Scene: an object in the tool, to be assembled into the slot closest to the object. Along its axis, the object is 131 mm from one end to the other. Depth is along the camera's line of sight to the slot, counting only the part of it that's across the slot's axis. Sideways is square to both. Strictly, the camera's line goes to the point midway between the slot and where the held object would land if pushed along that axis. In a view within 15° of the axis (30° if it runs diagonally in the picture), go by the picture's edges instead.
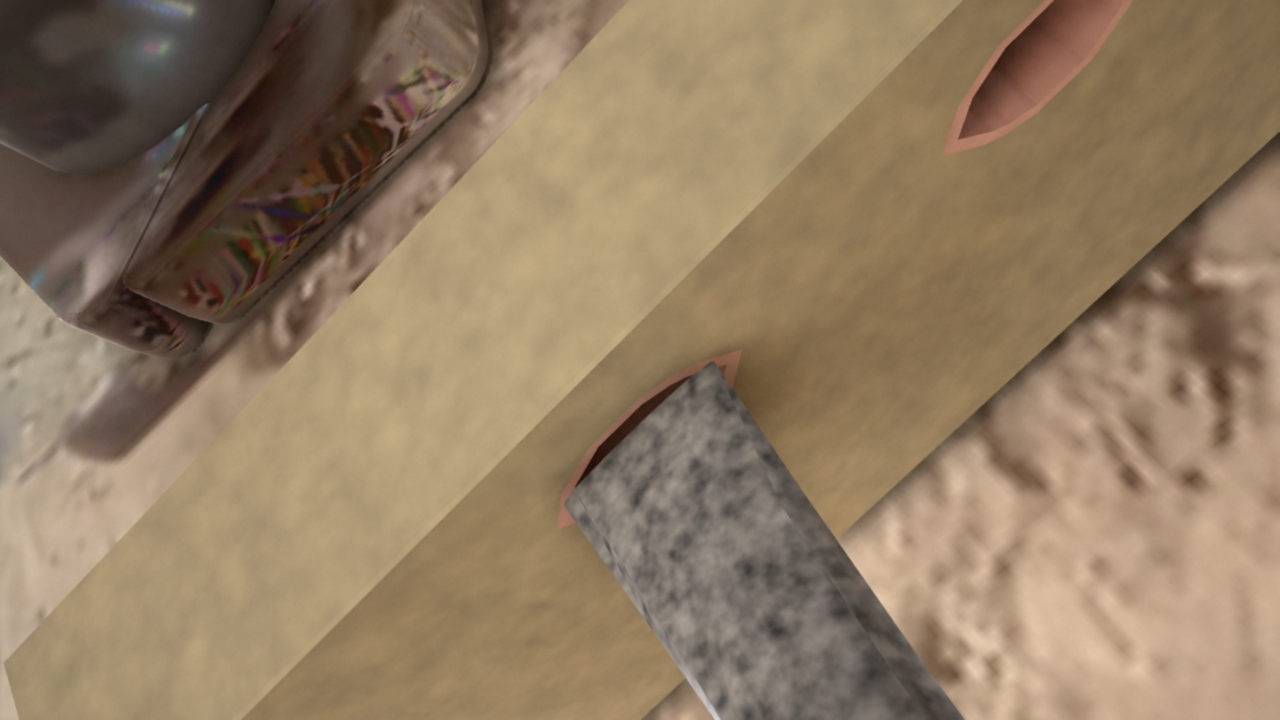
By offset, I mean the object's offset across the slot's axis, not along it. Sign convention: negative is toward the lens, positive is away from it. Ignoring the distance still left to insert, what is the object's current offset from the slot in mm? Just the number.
-6
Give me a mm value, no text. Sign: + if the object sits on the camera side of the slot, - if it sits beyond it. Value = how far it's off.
6
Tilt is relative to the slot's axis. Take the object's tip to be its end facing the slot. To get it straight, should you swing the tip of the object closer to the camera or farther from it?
closer
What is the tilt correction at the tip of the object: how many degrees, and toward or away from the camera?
2° toward the camera
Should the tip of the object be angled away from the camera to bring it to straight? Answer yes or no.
no
